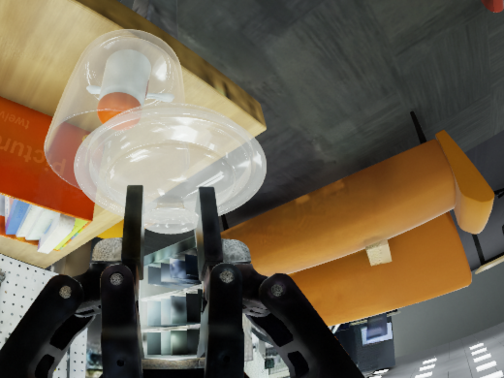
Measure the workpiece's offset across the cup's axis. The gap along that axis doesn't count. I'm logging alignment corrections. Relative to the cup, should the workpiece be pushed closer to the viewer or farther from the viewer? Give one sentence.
It should be pushed farther from the viewer.
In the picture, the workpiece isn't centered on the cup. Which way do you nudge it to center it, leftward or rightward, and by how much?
Leftward, 30.0 mm
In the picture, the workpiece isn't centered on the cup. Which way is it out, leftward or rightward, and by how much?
Rightward, 30.0 mm
